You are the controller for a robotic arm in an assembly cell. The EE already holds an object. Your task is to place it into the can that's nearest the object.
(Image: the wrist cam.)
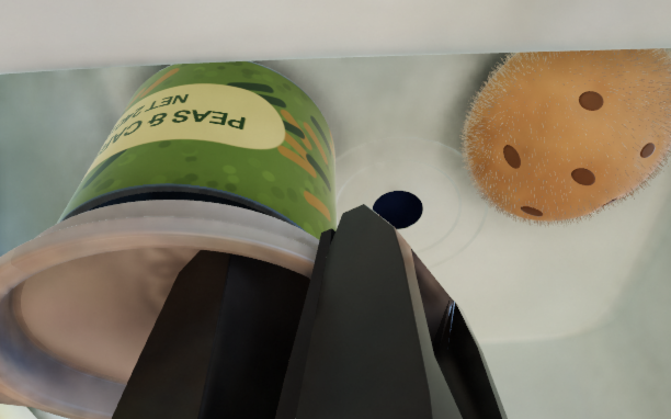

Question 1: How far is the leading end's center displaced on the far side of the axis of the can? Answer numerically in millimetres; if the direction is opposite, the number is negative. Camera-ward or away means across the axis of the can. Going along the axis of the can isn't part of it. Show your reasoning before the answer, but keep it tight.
Leading end at x=193, y=312, can at x=196, y=297
Gap along the axis ≈ 16.2 mm
Pushed straight in, it lands at x=209, y=248
Its miss has a component of 49.7 px nearer to the camera
Scale that way ≈ 3.1 px/mm
Offset = 49.7 / 3.1 = 16.0 mm
Answer: -16.0
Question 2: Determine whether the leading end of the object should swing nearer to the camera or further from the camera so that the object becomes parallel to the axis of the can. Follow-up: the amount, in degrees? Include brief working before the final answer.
If it were straight, the object would be seen about 54° from end-on
It's seen about 57° from end-on
Its rear end leans 57 - 54 = 3° further from the camera, so its leading end points nearer to the camera
Answer: further, 3°
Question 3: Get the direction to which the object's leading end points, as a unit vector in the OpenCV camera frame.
[-0.10, -0.73, 0.68]
